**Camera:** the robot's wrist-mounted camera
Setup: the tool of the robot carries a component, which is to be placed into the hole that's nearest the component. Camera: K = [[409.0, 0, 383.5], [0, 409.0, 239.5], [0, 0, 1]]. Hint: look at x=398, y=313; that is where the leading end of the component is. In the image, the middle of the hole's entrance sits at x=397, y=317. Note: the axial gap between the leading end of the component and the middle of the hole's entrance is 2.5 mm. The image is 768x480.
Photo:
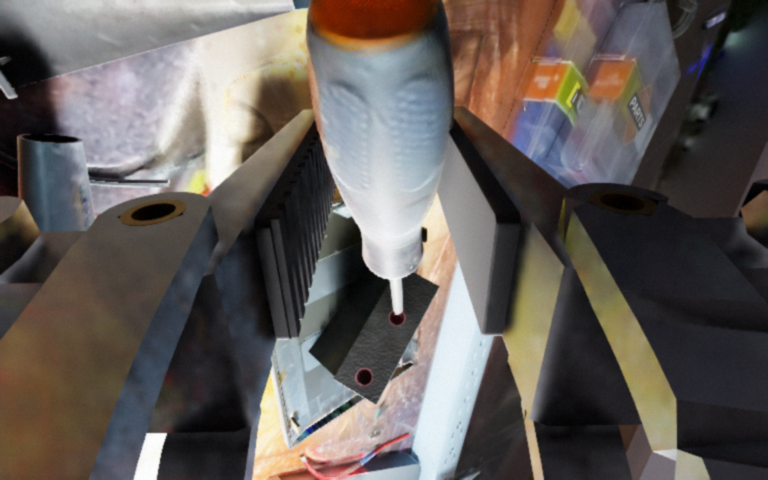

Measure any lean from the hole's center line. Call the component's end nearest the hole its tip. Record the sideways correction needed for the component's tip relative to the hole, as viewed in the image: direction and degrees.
Left, 3°
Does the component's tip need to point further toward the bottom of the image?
No
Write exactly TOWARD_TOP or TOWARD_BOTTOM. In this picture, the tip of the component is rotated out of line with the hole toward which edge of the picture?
TOWARD_BOTTOM
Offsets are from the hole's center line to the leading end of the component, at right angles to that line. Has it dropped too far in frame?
No
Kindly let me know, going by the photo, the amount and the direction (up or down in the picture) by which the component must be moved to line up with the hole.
Down, 2.2 mm
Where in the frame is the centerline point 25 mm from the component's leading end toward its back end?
x=397, y=298
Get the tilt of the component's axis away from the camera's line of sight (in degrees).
17
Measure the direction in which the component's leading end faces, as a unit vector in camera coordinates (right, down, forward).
[0.04, 0.45, 0.89]
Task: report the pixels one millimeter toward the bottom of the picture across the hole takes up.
1.8
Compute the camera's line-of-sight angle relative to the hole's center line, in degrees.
9
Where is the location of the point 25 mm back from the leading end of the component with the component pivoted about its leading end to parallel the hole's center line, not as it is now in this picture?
x=400, y=305
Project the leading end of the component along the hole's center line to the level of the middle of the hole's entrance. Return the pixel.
x=398, y=313
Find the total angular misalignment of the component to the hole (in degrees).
8
